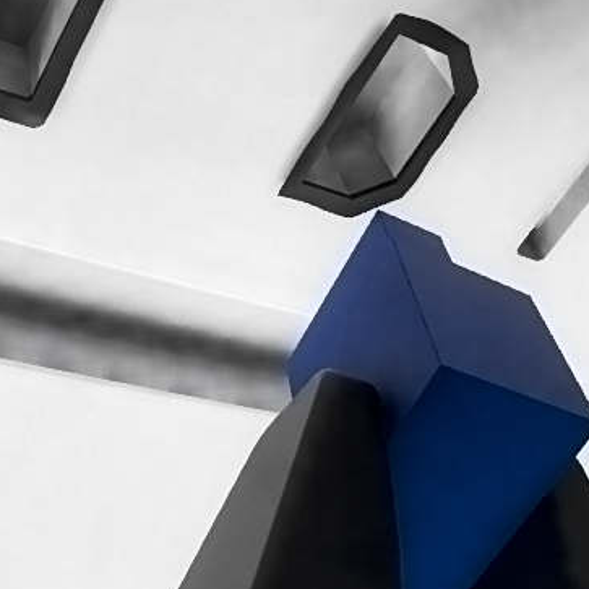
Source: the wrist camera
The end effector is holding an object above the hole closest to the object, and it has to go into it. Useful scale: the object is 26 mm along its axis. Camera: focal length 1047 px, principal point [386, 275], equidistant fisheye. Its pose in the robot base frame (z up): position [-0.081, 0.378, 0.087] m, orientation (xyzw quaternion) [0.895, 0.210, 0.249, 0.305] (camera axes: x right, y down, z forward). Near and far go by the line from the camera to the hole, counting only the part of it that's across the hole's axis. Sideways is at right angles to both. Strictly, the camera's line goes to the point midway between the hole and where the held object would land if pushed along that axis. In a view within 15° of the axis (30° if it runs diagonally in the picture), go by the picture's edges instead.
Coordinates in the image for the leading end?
[372, 306]

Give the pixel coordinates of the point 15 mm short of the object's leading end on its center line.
[406, 414]

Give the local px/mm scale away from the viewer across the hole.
7.8

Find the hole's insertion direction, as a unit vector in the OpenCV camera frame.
[-0.32, -0.65, 0.69]

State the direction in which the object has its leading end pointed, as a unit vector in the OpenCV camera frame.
[-0.18, -0.50, 0.85]

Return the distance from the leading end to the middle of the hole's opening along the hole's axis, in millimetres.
21

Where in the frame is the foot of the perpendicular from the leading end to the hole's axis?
[467, 261]

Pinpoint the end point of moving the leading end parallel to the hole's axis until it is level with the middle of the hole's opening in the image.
[306, 163]

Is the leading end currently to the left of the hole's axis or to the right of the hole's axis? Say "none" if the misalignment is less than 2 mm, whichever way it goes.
Left

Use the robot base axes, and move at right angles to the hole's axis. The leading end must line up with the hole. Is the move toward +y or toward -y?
+y

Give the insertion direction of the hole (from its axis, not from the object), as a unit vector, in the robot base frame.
[0.00, 0.00, -1.00]

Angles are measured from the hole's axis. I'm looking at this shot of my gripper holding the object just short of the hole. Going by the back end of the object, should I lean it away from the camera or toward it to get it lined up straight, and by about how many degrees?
Away from the camera, 14.5°

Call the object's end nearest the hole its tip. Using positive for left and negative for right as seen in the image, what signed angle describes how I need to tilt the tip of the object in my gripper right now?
3.1°

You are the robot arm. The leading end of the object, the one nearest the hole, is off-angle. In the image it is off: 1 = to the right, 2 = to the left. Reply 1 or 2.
1

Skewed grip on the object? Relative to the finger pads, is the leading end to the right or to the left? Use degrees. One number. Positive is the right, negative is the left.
0.0

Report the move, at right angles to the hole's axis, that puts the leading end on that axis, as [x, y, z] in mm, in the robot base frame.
[5.7, 6.9, 0.0]
